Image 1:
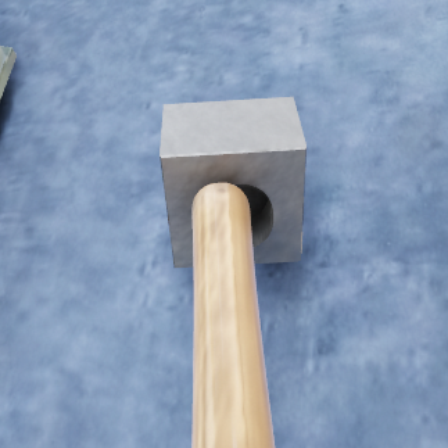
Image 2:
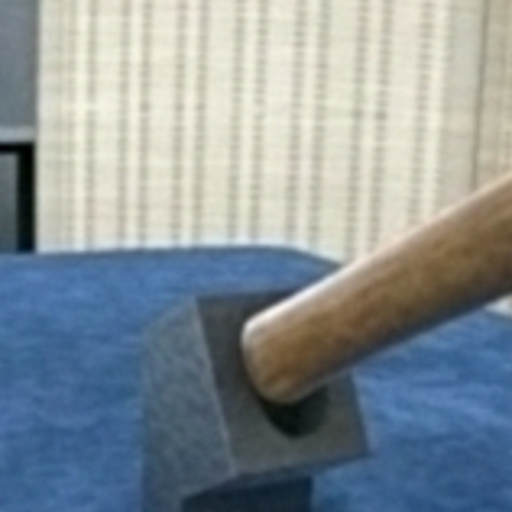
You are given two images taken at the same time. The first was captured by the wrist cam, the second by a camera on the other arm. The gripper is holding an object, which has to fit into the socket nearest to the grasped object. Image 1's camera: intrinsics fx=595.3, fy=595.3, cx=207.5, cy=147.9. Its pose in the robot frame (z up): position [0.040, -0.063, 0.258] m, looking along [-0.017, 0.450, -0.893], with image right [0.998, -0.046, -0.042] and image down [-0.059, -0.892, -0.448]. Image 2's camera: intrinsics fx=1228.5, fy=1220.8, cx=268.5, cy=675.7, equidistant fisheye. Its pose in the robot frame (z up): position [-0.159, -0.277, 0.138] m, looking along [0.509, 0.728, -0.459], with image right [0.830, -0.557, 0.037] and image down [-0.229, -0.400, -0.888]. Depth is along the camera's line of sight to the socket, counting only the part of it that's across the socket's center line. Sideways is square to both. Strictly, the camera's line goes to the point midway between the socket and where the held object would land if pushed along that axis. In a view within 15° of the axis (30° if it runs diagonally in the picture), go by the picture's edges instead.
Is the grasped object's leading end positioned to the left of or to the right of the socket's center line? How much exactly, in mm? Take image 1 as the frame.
6 mm left

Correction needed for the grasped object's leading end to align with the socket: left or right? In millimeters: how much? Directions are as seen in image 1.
6 mm right

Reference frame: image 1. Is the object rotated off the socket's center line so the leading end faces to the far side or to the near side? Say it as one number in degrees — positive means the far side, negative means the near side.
1

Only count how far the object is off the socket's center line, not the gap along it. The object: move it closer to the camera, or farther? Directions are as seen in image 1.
Farther

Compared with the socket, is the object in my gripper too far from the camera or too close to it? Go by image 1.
It's too close to the camera.
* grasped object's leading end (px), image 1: (221, 209)
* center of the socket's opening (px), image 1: (238, 218)
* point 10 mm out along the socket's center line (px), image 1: (240, 237)
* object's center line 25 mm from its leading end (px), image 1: (223, 261)
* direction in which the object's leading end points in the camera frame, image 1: [-0.02, -0.57, 0.82]
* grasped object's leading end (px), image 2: (272, 360)
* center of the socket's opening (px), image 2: (290, 385)
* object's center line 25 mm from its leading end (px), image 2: (318, 335)
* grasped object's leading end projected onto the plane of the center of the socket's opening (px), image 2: (267, 363)
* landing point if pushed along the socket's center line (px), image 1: (220, 204)

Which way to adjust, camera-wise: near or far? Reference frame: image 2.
Far.
